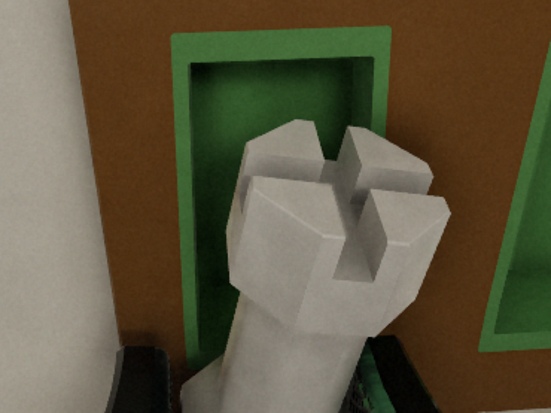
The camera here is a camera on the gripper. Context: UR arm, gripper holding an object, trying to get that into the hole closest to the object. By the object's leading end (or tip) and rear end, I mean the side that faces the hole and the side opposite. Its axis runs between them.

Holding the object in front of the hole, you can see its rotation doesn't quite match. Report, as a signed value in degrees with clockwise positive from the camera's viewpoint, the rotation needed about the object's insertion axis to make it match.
-12 degrees
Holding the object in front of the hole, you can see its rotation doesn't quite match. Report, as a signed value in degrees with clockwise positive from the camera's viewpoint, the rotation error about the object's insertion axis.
+12 degrees
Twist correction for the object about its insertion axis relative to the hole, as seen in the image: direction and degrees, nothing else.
counterclockwise 12°
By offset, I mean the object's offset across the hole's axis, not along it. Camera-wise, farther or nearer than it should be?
Farther
